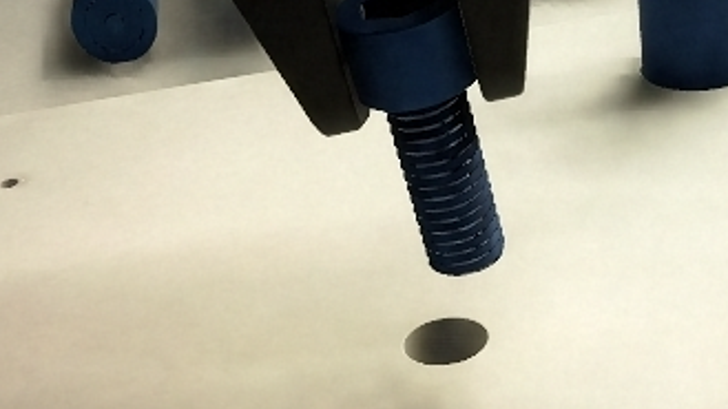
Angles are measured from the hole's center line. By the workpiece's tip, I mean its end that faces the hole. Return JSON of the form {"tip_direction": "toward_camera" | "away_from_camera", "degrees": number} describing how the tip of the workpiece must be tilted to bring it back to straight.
{"tip_direction": "toward_camera", "degrees": 3}
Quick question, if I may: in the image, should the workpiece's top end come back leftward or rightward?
It should come back 6° rightward.
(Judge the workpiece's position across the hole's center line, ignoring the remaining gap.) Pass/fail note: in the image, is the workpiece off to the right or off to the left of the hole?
Off to the right
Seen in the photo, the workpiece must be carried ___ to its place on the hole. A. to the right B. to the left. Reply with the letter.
B
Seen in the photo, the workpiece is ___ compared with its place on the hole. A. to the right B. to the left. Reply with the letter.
A
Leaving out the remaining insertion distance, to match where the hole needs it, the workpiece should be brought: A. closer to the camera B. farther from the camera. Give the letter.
B
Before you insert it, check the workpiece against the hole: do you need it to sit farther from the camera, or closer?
Farther
